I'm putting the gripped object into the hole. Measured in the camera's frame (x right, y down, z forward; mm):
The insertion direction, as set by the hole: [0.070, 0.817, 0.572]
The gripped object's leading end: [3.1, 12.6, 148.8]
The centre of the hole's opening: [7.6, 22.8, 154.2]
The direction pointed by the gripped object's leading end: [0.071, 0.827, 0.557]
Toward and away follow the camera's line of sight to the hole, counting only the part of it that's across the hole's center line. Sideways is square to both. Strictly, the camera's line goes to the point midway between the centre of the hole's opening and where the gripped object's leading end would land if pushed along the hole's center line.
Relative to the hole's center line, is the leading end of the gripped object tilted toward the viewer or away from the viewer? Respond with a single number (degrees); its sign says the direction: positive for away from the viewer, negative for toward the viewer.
-1.0

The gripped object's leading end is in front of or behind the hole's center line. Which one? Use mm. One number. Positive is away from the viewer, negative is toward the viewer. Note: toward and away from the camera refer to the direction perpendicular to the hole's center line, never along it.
2

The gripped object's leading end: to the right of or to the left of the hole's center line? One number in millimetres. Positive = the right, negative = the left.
-4
